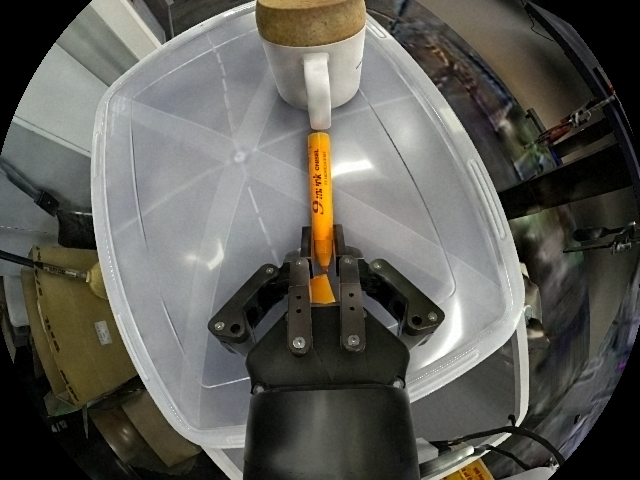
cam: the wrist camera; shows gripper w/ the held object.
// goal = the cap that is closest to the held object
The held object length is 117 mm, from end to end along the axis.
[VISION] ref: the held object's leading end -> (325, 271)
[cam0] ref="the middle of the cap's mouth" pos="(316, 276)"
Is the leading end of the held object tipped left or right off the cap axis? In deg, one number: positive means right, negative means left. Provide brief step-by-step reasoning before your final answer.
Leading end at (325, 271)
50 mm back along its center line: (322, 210)
If it were straight, that would be at (309, 213)
The difference has a component of 13.1 px right
At about 1.2 px/mm, that's 13.1 / 1.2 = 10.9 mm
Its back end leans asin(10.9 / 50) = 13° that way, so its leading end points left
Final answer: -13
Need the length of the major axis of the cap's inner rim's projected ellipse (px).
17 px
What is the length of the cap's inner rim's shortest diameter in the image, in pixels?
2 px
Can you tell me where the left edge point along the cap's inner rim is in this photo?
(308, 279)
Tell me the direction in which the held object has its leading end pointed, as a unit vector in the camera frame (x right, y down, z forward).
[0.04, 1.00, 0.02]
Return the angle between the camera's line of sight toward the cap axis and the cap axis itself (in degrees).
84°
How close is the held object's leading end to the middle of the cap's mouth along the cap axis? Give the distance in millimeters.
2.4 mm
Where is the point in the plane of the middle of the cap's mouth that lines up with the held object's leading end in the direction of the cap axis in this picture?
(326, 274)
